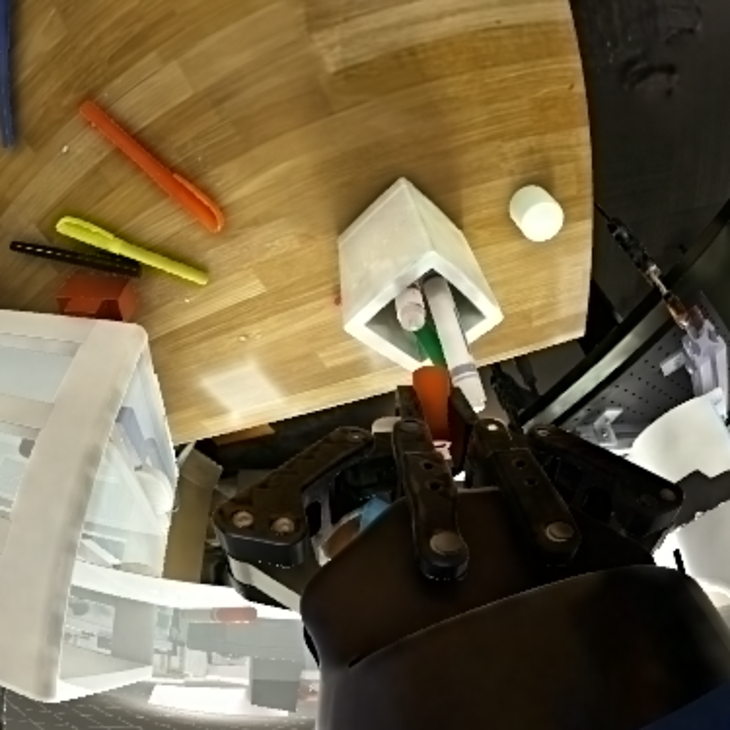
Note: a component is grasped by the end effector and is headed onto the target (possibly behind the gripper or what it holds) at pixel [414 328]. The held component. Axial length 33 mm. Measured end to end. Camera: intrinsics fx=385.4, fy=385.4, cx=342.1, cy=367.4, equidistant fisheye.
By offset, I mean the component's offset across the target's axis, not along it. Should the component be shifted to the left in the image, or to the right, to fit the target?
It should be shifted to the left.

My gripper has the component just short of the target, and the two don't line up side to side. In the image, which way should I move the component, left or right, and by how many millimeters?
Left, 3 mm

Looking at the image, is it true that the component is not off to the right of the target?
No

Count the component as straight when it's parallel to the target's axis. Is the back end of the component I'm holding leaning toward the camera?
No.

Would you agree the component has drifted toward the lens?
No

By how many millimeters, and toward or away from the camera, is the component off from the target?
2 mm away from the camera.

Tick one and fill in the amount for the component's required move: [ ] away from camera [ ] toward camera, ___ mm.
Toward camera, 2 mm

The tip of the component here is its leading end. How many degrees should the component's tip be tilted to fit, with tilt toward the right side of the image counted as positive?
-7°

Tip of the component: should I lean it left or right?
Left.

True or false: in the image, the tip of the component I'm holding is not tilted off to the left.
True
